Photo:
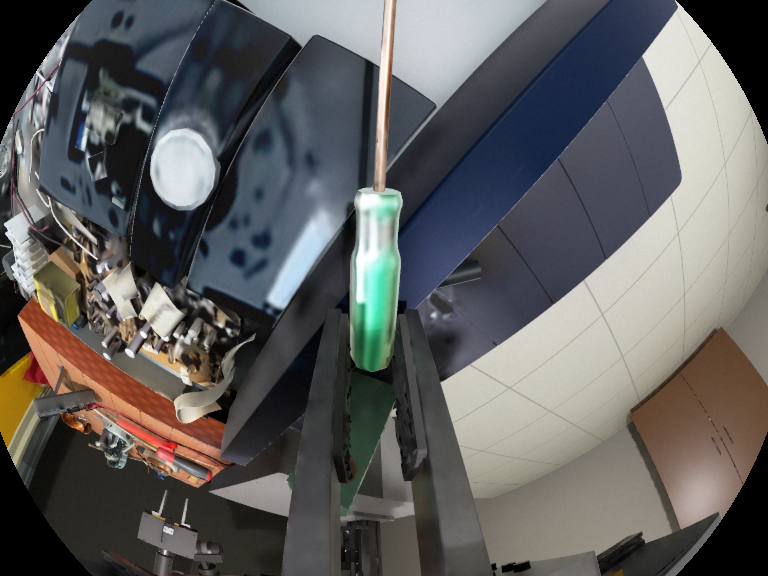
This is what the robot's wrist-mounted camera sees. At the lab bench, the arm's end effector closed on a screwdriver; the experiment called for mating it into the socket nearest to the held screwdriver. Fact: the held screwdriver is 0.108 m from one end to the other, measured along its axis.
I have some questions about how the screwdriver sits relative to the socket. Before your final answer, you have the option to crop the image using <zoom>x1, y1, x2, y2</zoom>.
<zoom>160, 190, 510, 540</zoom>
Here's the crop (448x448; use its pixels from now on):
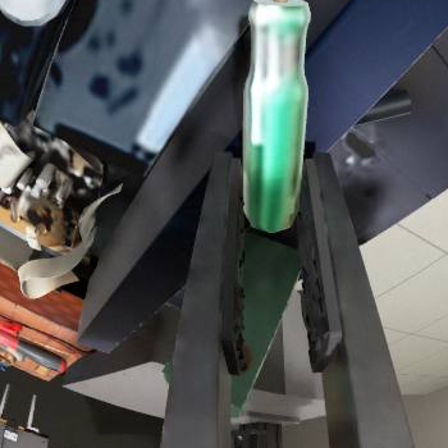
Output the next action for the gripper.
Swing the screwdriver's back end 6° right and 3° towards the camera, pivoting on its leading end. Shift the screwdriver 0.006 m left. Then push it straight in.
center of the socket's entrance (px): (232, 357)
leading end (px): (270, 217)
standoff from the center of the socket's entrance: 0.113 m
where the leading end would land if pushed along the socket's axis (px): (244, 358)
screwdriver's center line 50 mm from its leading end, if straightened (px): (305, 31)
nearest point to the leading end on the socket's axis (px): (248, 215)
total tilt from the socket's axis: 7°
